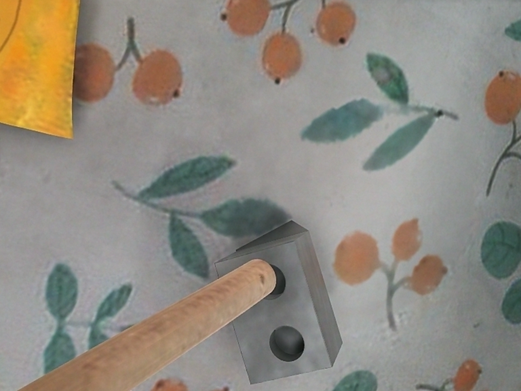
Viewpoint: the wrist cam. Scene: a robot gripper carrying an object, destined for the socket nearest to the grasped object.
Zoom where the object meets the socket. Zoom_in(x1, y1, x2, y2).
zoom_in(180, 180, 320, 320)
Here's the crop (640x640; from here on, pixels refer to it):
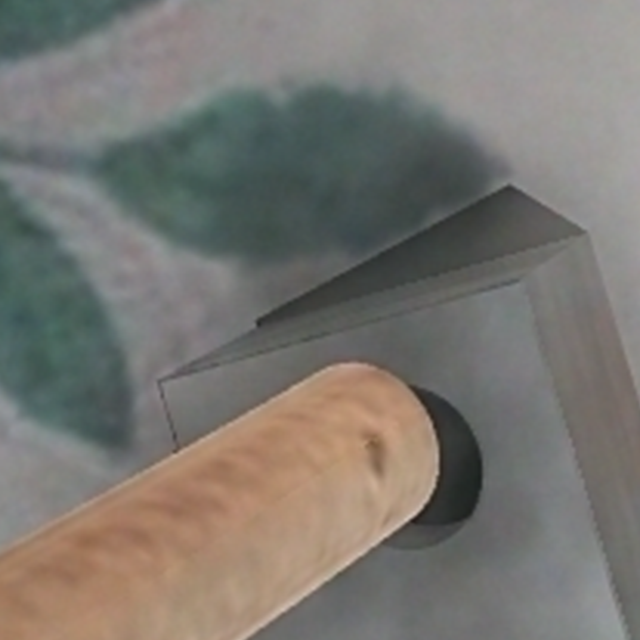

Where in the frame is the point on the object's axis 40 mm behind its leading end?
(130, 597)

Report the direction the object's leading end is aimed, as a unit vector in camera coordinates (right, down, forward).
[0.44, -0.17, 0.88]

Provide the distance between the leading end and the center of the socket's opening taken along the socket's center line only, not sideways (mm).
17.8 mm

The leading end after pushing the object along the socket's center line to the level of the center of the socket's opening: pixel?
(415, 406)

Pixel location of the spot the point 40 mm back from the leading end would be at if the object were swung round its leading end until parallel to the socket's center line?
(227, 549)

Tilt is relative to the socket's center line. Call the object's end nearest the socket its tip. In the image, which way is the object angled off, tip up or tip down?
Tip up

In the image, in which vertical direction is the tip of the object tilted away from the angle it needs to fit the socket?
Up

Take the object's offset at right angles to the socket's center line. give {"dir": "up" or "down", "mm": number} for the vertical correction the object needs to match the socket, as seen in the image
{"dir": "down", "mm": 5.9}
